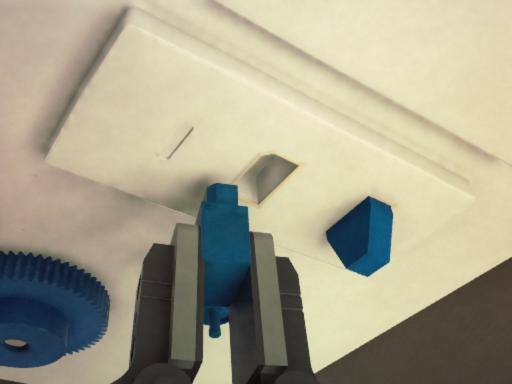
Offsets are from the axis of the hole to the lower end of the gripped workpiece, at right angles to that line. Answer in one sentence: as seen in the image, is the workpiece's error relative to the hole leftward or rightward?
Its error is leftward.
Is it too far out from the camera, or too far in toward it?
Too far out from the camera, 1.1 mm.
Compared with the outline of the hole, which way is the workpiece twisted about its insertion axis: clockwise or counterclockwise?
It's twisted counterclockwise.
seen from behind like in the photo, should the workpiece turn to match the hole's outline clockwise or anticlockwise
clockwise
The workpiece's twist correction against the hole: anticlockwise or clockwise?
The twist correction is clockwise.
